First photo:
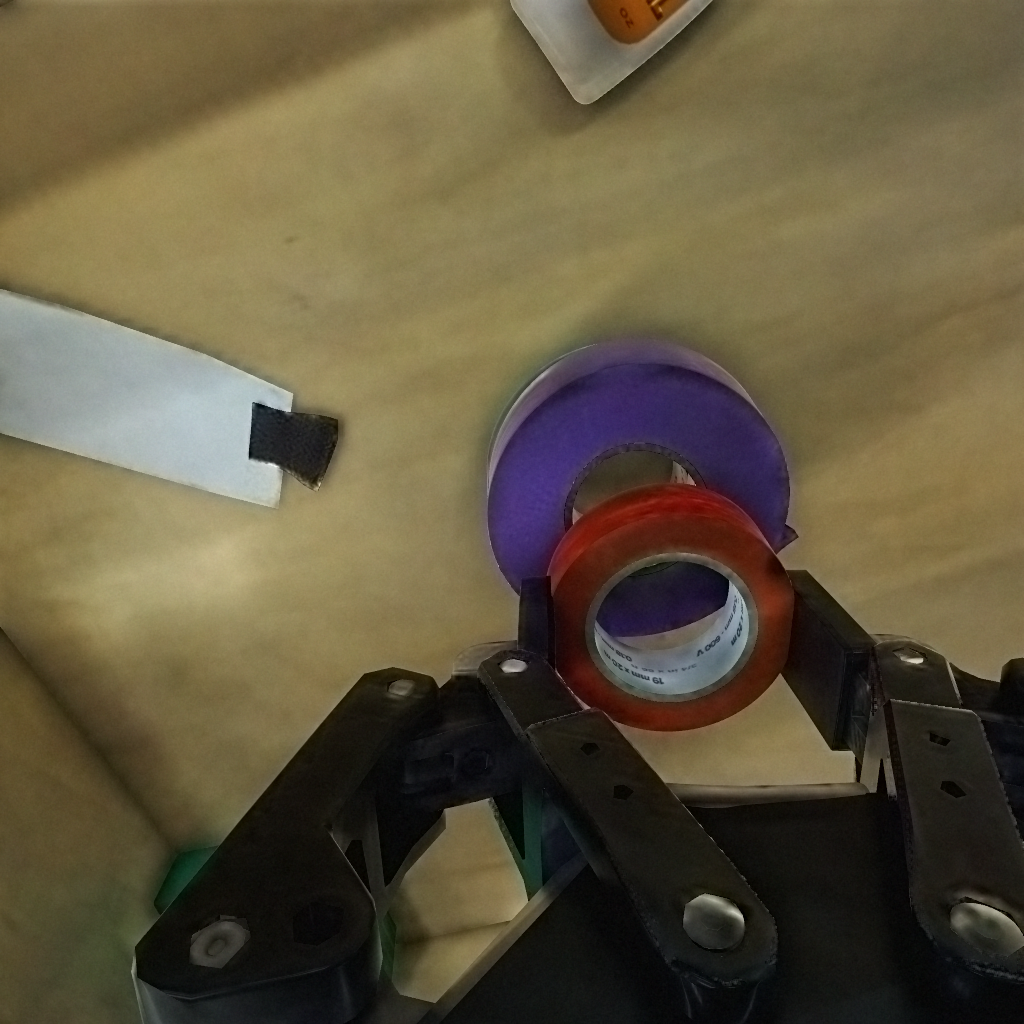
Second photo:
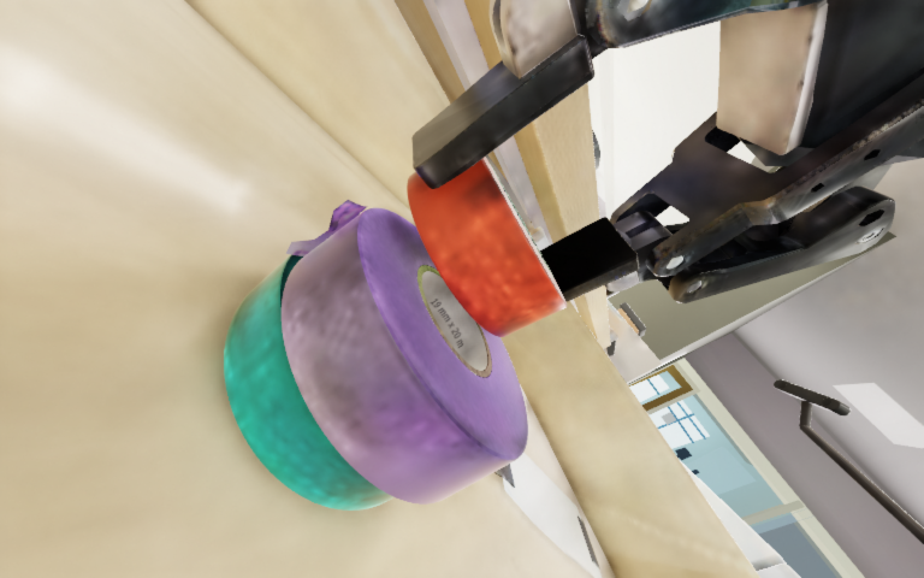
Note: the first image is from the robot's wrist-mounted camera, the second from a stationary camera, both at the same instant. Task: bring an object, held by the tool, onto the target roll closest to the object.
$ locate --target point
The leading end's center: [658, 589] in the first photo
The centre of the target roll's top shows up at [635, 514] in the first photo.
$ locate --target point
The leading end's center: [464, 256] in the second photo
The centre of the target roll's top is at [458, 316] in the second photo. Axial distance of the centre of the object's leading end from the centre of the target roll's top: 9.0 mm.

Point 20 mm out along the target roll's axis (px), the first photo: [648, 554]
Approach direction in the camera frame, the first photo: [0.02, -0.43, 0.90]
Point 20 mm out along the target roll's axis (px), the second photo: [521, 277]
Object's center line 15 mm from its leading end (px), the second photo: [509, 230]
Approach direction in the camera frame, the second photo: [-0.82, 0.53, 0.23]
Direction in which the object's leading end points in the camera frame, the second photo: [-0.84, 0.46, 0.30]
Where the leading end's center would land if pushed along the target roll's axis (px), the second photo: [439, 273]
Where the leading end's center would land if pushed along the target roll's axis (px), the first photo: [652, 569]

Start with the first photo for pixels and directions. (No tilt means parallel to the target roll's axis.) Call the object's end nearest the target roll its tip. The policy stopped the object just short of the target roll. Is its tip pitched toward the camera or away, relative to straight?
Its tip is pitched away from the camera.

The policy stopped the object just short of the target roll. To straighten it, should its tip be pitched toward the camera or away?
Its tip should be pitched toward the camera.

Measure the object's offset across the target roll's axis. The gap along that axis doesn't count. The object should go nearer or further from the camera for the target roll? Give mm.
Nearer, 15.9 mm.

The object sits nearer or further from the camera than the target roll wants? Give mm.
Further, 15.9 mm.

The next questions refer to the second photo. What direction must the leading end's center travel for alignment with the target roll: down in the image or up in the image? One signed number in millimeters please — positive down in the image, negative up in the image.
13.4
